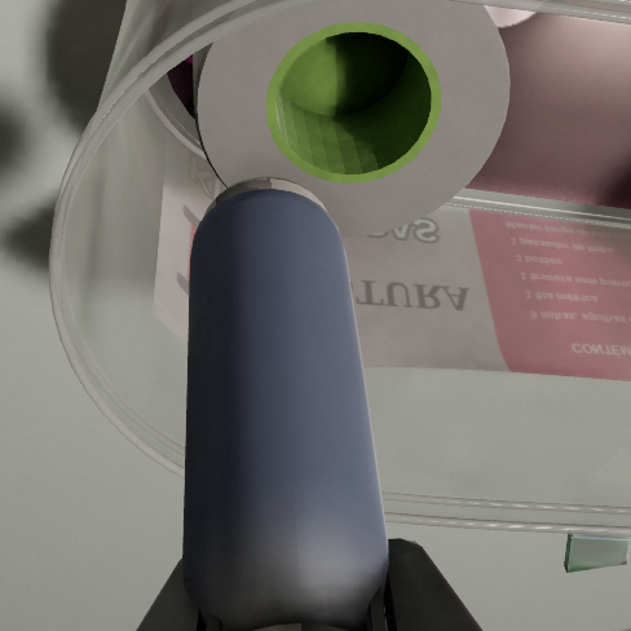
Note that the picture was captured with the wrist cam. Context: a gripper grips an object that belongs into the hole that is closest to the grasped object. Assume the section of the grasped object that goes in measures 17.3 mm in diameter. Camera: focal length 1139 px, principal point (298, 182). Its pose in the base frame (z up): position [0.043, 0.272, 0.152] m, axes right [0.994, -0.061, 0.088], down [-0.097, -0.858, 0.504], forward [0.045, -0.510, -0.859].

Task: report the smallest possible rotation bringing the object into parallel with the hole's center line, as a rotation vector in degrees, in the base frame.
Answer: [-4, 1, 0]
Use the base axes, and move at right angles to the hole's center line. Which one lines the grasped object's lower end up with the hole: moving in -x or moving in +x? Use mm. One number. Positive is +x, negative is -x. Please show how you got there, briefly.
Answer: Move right ≈ 13.2 mm, along [0.99, 0.12, 0.00]
Move away from the camera ≈ -1.6 mm, along [0.12, -0.99, 0.00]
x: 13.2 × 0.99 + -1.6 × 0.12 = 12.9 mm
Final answer: 12.9
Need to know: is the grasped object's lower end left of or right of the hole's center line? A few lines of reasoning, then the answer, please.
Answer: Leading end at (266, 228), hole at (354, 105)
Gap along the axis ≈ 21.9 mm
Pushed straight in, it lands at (255, 136)
Its miss has a component of 102.8 px left
Scale that way ≈ 7.79 px/mm
Offset = 102.8 / 7.79 = 13.2 mm
Final answer: left
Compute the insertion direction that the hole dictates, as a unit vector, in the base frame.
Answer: [0.00, 0.00, -1.00]
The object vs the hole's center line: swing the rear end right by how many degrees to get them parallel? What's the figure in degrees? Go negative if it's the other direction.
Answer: 1
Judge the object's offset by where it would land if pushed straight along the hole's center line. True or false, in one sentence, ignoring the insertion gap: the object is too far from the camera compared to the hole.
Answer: True, it is too far from the camera.
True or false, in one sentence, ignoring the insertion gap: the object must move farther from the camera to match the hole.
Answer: False, it must not move farther from the camera.
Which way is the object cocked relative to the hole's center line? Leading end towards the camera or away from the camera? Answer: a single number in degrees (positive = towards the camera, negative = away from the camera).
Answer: 4
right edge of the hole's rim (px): (432, 89)
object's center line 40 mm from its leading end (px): (292, 514)
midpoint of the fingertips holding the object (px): (293, 615)
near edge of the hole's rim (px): (341, 33)
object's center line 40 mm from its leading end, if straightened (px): (296, 491)
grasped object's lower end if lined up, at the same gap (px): (379, 193)
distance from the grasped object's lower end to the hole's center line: 13.3 mm
